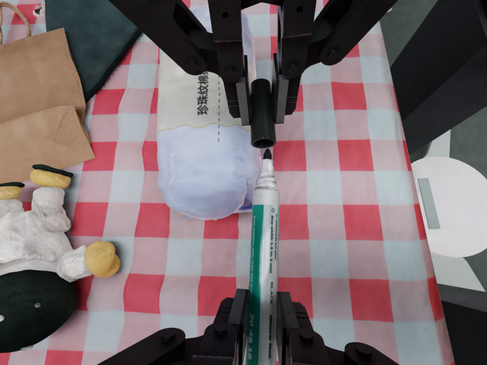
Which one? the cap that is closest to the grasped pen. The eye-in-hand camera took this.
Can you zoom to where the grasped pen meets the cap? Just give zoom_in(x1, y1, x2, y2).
zoom_in(230, 110, 330, 210)
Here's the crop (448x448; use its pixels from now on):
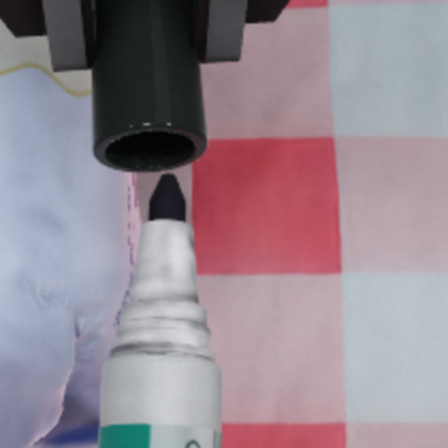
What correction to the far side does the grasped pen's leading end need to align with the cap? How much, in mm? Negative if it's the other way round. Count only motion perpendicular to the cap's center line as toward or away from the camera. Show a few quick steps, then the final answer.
Leading end at (168, 174), cap at (150, 151)
Gap along the axis ≈ 5.5 mm
Pushed straight in, it lands at (166, 137)
Its miss has a component of 12.1 px to the near side
Scale that way ≈ 2.93 px/mm
Offset = 12.1 / 2.93 = 4.1 mm
Answer: 4.1
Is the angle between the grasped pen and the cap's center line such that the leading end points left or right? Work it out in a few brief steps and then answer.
Leading end at (168, 174)
30 mm back along its center line: (161, 390)
If it were straight, that would be at (181, 388)
The difference has a component of 20.5 px left
At about 7.71 px/mm, that's 20.5 / 7.71 = 2.7 mm
Its rear end leans asin(2.7 / 30) = 5° that way, so its leading end points right
Answer: right
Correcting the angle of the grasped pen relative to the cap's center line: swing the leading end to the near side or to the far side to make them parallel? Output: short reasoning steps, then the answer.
If it were straight, the grasped pen would be seen about 68° from end-on
It's seen about 70° from end-on
Its rear end leans 70 - 68 = 2° to the far side, so its leading end points to the near side
Answer: far side
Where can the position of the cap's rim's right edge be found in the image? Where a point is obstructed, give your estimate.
(195, 147)
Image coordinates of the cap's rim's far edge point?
(151, 168)
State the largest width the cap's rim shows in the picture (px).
90
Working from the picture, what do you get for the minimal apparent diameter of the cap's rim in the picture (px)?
36
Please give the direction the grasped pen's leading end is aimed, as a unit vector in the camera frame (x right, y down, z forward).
[0.05, -0.97, 0.22]
